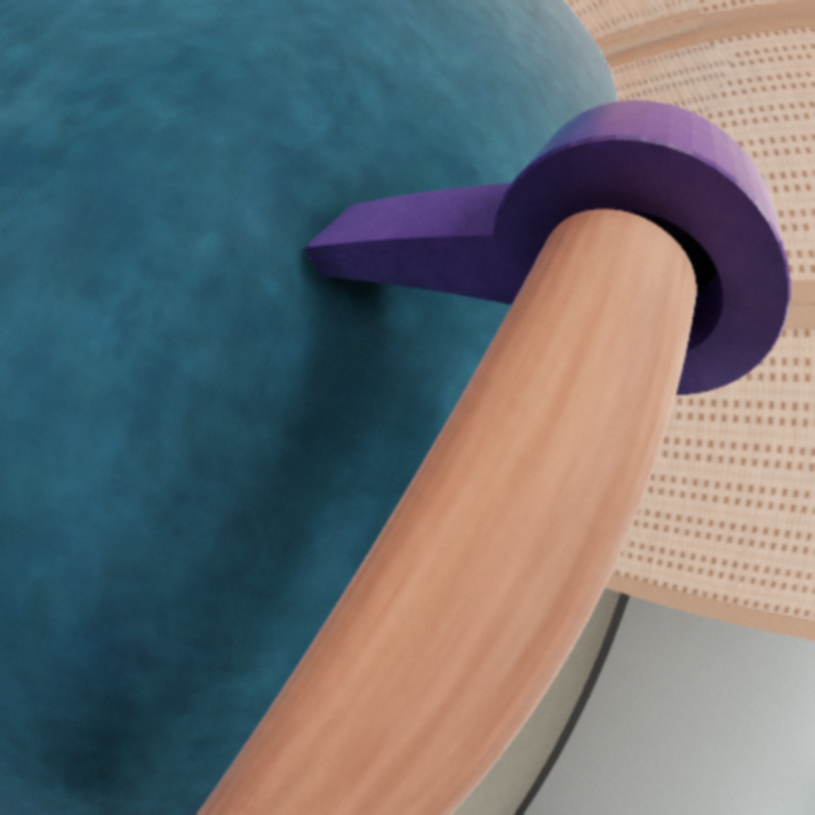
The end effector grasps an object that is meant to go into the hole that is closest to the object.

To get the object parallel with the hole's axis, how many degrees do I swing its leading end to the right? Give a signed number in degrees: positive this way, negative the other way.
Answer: -1
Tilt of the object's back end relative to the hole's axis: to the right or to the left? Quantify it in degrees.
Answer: 1 degree left
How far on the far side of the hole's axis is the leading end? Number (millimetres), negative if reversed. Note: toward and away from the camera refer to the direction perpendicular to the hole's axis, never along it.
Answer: -5
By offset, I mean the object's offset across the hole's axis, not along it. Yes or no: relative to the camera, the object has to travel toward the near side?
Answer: No
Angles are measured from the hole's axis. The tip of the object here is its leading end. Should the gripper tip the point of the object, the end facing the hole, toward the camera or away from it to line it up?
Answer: Away from it
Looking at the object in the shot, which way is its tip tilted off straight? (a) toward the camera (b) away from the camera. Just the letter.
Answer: a
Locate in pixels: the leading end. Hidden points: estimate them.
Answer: [621, 268]
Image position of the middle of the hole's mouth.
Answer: [634, 292]
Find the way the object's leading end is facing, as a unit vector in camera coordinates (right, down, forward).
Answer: [0.51, -0.82, 0.26]
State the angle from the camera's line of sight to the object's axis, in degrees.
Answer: 43
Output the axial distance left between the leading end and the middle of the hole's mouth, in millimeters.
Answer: 1
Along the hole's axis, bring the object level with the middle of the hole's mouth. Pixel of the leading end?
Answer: [623, 264]
